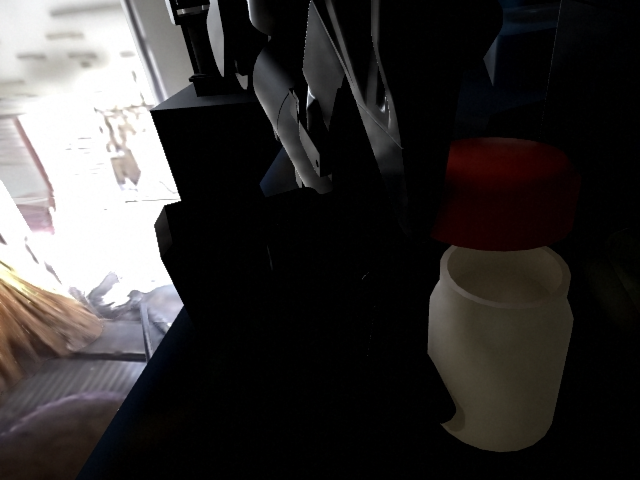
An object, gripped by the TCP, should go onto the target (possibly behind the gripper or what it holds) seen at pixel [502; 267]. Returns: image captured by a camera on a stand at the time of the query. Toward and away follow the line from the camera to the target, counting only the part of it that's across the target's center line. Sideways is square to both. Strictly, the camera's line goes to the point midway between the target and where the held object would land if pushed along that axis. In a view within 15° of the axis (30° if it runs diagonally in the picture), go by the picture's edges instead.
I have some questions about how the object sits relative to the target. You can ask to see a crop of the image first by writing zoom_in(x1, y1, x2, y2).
zoom_in(310, 60, 640, 390)
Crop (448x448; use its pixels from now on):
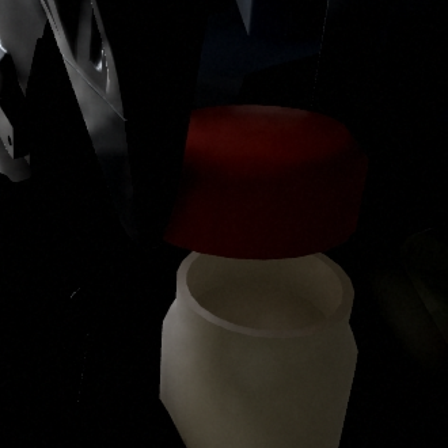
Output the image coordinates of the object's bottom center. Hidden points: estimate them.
[240, 209]
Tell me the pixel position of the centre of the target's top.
[261, 281]
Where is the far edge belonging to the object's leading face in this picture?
[245, 172]
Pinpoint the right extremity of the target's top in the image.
[355, 291]
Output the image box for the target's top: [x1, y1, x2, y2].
[176, 236, 354, 337]
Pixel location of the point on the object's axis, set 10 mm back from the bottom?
[244, 163]
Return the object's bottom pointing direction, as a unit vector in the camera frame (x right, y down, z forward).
[0.09, 0.88, 0.46]
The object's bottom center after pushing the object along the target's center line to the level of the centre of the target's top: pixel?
[235, 264]
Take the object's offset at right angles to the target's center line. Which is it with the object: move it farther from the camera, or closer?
Move it closer to the camera, 5 mm.
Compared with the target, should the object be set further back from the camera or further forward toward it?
Further forward
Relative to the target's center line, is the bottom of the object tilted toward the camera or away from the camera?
toward
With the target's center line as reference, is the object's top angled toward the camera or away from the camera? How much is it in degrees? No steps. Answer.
away, 7°
